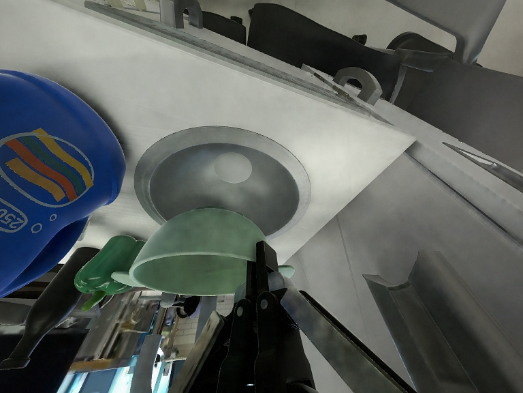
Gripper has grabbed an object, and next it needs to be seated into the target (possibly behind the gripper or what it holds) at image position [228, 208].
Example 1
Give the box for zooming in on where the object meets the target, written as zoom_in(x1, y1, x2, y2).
zoom_in(100, 40, 420, 360)
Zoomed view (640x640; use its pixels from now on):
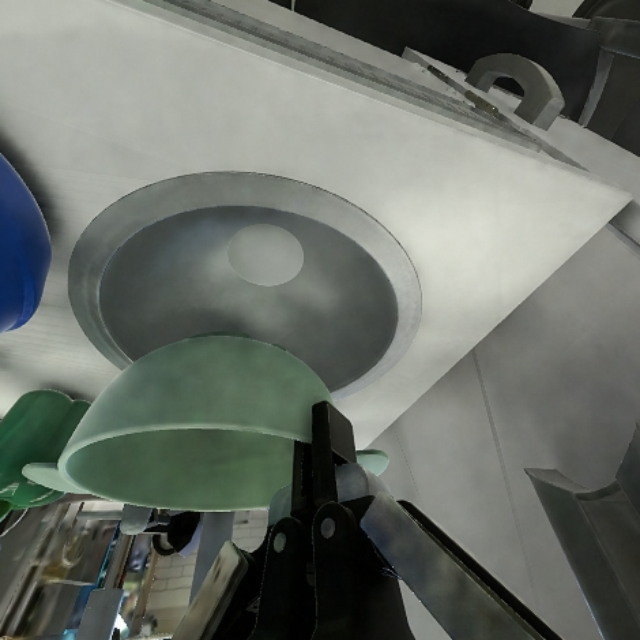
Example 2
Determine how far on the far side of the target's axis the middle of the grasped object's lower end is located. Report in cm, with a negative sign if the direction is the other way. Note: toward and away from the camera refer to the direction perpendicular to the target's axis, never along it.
3.0
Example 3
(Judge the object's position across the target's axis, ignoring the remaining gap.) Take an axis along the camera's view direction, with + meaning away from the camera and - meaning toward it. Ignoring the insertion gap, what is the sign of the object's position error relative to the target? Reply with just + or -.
+
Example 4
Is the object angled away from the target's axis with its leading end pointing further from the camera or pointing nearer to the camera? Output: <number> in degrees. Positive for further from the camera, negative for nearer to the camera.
-1
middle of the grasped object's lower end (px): (234,371)
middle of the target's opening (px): (257,335)
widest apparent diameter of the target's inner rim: 298 px
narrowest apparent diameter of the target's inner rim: 193 px
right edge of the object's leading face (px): (298,377)
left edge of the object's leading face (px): (165,364)
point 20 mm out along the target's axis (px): (253,369)
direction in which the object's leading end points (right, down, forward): [-0.05, -0.74, 0.67]
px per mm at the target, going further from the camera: 1.2
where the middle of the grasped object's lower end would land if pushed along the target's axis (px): (235,367)
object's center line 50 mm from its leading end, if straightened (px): (220,464)
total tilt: 1 degree
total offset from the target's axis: 3.2 cm
